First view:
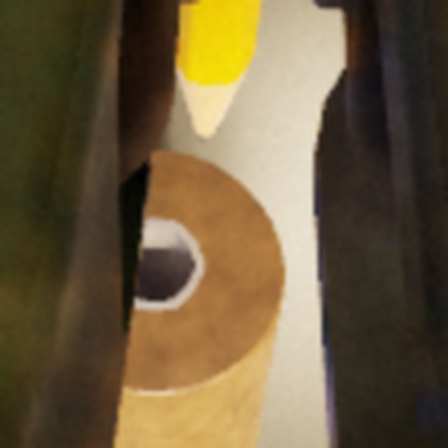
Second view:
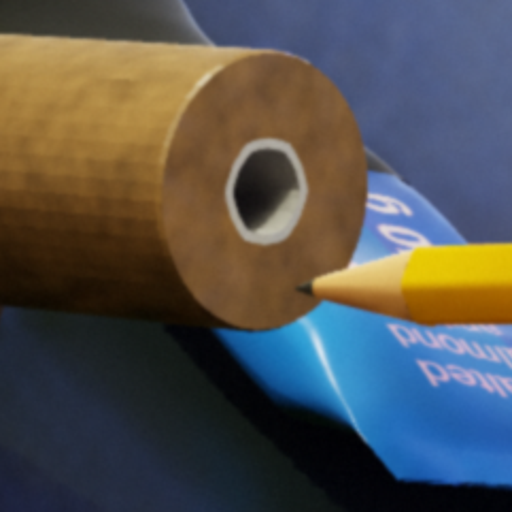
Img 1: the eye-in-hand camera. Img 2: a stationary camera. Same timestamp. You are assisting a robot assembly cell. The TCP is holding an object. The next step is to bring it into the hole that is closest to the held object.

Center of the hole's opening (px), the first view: x=153, y=263
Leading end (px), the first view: x=203, y=141
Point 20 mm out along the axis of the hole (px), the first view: x=159, y=150
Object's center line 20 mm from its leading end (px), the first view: x=213, y=31
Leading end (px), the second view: x=296, y=288
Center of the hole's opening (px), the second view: x=266, y=191
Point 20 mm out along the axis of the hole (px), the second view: x=421, y=204
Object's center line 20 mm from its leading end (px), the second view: x=456, y=285
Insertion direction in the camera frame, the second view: [-0.76, -0.05, 0.65]
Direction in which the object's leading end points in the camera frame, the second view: [-0.76, 0.03, 0.64]
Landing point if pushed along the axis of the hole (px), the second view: x=229, y=282
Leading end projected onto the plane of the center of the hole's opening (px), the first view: x=198, y=190
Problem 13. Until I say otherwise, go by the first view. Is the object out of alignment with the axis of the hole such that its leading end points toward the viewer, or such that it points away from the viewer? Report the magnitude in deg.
Away, 5°
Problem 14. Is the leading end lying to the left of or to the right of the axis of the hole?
Right
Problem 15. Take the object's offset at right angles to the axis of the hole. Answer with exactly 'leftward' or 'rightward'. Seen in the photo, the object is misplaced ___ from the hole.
rightward
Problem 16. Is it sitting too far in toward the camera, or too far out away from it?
Too far out away from it
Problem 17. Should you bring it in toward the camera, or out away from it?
In toward the camera
